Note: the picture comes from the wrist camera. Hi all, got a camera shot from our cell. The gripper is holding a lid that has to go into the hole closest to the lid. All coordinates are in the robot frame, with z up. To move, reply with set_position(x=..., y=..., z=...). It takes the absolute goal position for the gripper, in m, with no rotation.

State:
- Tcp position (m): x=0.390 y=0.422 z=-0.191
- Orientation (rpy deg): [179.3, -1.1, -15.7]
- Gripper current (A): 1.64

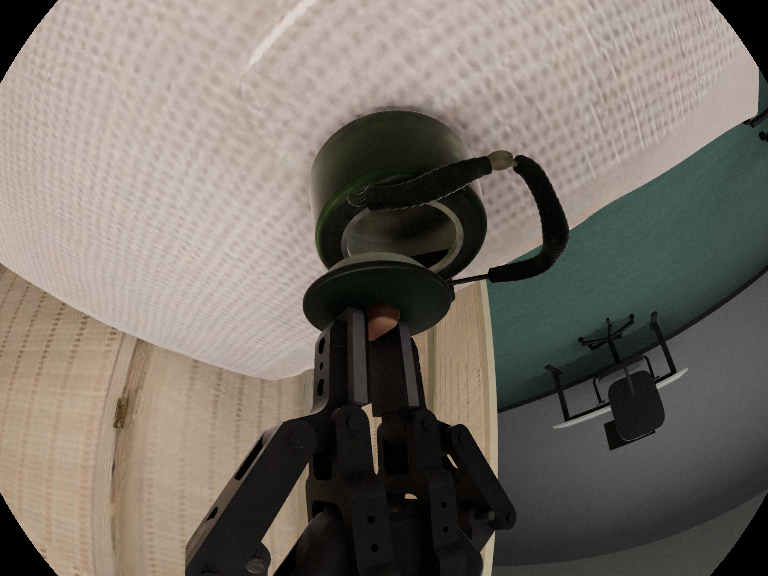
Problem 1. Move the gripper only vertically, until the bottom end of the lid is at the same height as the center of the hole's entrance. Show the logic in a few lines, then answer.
Now at x=0.390 y=0.422 z=-0.191
Move by x=0.000 y=0.000 z=-0.022
x: 0.390 + 0.000 = 0.390
y: 0.422 + 0.000 = 0.422
z: -0.191 - 0.022 = -0.213
Final answer: set_position(x=0.390, y=0.422, z=-0.213)

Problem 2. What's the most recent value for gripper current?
1.64 A
